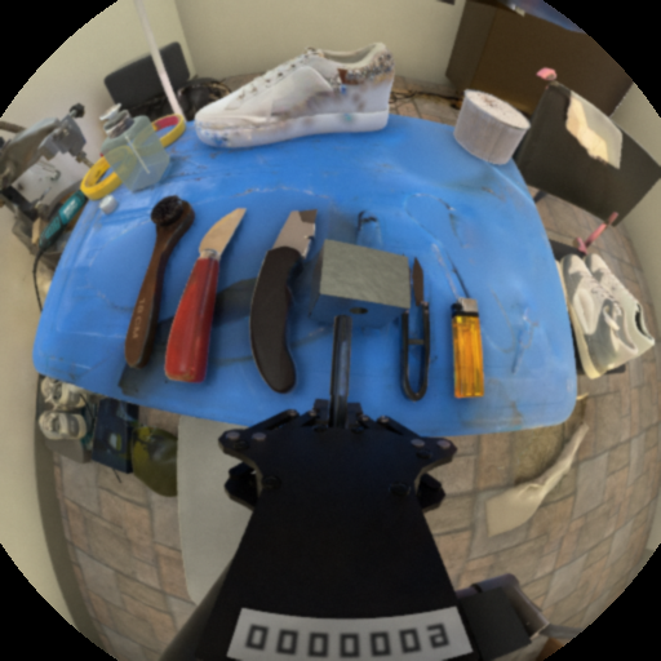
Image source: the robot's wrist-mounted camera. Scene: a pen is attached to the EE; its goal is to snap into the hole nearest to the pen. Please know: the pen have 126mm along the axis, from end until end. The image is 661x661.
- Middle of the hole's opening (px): (358, 310)
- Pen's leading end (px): (343, 316)
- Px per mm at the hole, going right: 1.6
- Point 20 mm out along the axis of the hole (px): (357, 340)
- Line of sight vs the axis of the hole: 69°
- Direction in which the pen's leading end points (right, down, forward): [0.08, -0.96, 0.28]
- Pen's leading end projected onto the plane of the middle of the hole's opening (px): (344, 308)
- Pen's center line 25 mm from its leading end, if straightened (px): (341, 355)

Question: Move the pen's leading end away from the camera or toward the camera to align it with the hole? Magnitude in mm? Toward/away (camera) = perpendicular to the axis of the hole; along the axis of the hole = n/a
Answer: Unclear from this view: probably between 2 mm toward and 9 mm away. A closer look or another angle would help.
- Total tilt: 0°
